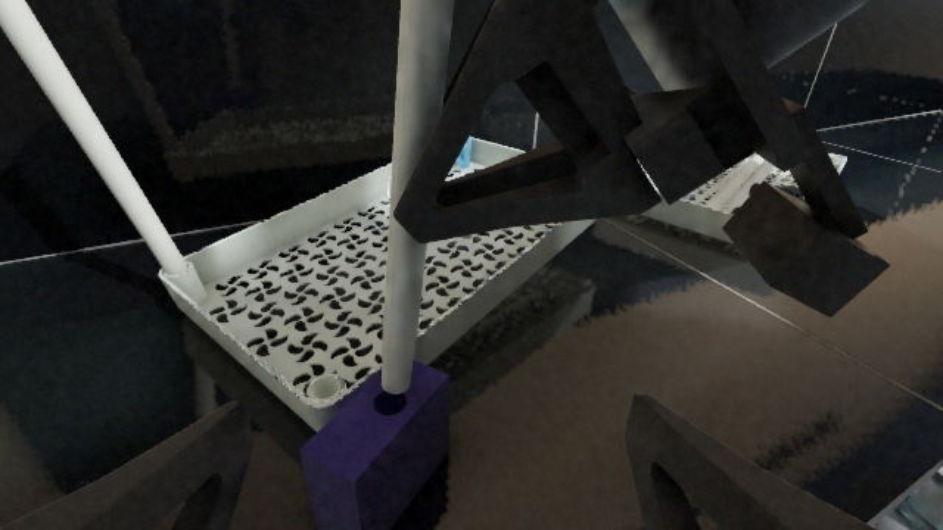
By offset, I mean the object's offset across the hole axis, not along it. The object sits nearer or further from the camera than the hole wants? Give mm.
Further, 2.3 mm.

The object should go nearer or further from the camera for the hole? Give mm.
Nearer, 2.3 mm.

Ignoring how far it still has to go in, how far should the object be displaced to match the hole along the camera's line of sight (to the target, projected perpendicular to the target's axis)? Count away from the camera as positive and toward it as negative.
-2.3 mm

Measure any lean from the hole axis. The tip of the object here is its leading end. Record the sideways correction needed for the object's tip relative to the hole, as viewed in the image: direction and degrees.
Right, 6°

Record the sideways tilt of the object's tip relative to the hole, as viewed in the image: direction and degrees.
Left, 6°

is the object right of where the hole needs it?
yes

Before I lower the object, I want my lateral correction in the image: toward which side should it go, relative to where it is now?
The left.
